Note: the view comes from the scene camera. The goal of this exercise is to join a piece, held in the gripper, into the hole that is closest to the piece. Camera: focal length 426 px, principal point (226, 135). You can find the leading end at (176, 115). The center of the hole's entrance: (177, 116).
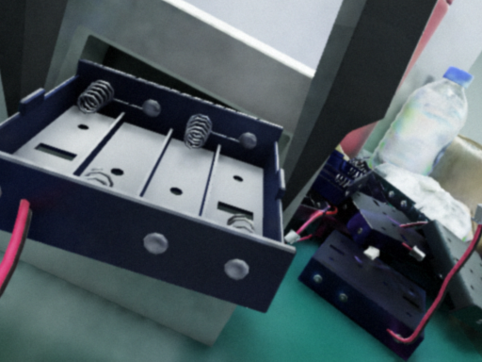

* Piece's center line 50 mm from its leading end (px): (128, 205)
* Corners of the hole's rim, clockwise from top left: (89, 33), (291, 137), (259, 192), (64, 95)
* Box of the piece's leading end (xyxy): [72, 56, 283, 169]
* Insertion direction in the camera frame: [0.05, -0.28, 0.96]
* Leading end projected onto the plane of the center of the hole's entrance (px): (177, 113)

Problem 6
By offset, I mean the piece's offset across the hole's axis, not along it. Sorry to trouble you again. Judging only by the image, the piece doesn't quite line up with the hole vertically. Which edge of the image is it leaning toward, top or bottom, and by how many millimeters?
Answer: Top, 0.9 mm

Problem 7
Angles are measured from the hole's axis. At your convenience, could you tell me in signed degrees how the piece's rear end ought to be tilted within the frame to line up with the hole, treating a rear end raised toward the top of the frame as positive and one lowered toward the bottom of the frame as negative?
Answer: +7°

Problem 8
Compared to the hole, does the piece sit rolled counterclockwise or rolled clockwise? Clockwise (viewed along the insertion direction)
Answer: Counterclockwise

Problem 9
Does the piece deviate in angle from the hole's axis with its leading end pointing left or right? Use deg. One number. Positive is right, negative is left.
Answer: +2

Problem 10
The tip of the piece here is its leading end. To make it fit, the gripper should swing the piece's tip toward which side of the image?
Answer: Left
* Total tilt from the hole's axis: 7°
